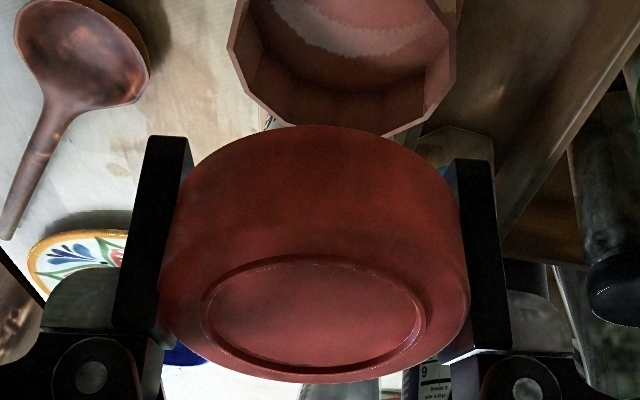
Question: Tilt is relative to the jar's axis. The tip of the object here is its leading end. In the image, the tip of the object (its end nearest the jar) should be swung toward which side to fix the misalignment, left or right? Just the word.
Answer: right

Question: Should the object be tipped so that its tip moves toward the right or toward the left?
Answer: Its tip should move toward the right.

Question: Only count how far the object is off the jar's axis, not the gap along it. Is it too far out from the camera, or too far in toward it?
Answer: Too far out from the camera, 14.3 mm.

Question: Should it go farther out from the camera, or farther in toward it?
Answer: Farther in toward the camera, 14.3 mm.

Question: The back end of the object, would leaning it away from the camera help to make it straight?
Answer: Yes
